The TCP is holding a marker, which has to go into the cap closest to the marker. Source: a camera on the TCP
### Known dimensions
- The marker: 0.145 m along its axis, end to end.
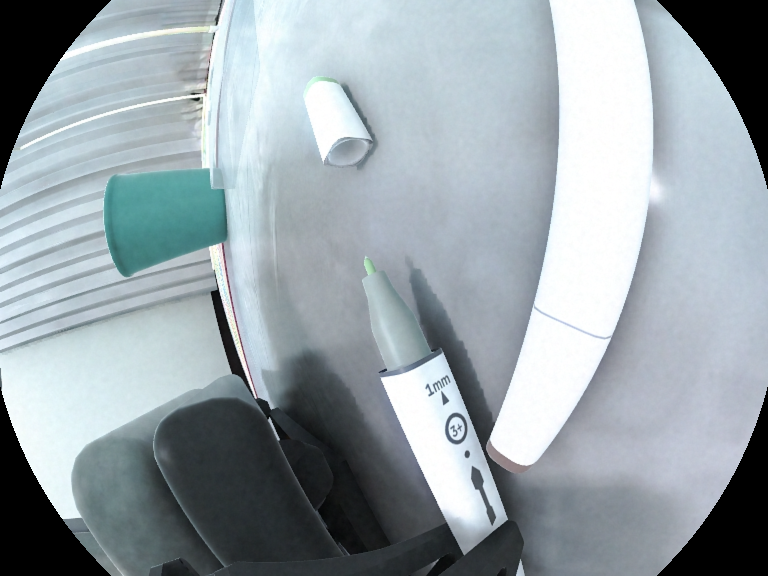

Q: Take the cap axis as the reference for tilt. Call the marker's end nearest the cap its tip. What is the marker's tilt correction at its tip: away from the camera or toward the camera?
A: The tip needs 2° toward the camera.

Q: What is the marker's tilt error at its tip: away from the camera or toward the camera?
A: The tip is off by 2° away from the camera.

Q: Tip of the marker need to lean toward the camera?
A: Yes

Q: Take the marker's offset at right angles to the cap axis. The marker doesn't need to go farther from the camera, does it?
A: Yes, it does.

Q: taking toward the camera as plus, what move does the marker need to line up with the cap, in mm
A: -2.3 mm

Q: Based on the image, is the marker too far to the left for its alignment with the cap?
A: Yes

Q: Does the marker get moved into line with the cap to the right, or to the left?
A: right

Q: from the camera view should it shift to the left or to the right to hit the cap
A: to the right

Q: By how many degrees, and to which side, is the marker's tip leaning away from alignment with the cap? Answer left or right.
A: 2 degrees, left

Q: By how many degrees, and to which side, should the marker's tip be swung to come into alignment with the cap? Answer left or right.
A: 2 degrees, right
